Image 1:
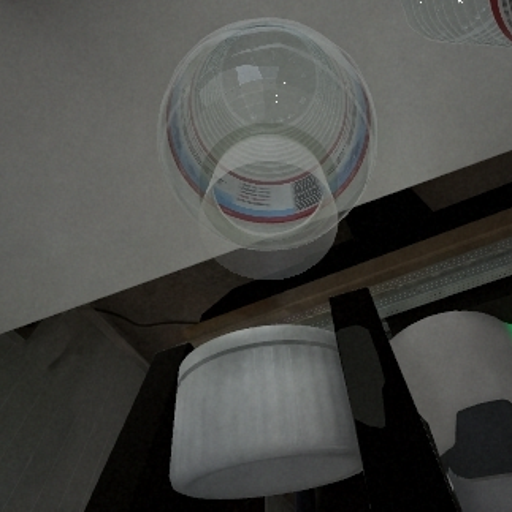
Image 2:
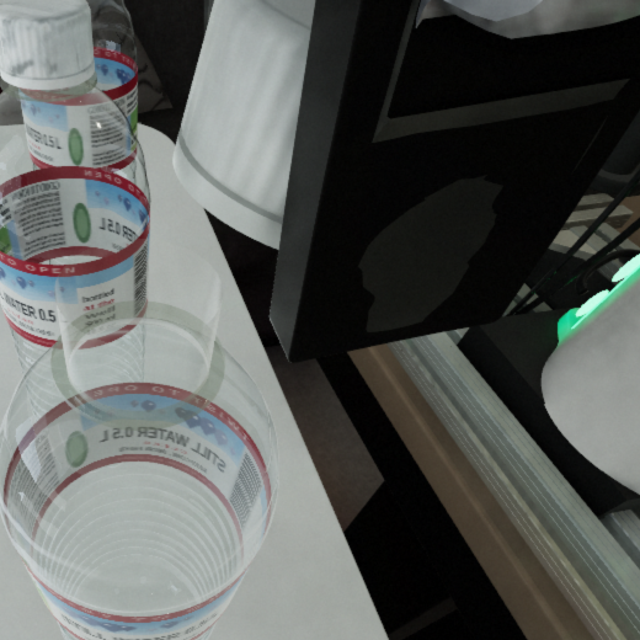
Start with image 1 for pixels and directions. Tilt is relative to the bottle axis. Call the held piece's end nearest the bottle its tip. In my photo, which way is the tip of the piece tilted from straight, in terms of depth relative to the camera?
Toward the camera
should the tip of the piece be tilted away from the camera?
yes
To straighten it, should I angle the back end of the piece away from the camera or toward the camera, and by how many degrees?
Toward the camera, 11 degrees
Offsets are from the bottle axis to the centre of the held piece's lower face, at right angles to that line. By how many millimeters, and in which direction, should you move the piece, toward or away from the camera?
17.8 mm toward the camera
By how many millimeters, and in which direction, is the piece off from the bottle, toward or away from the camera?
17.8 mm away from the camera
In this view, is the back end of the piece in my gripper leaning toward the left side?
No
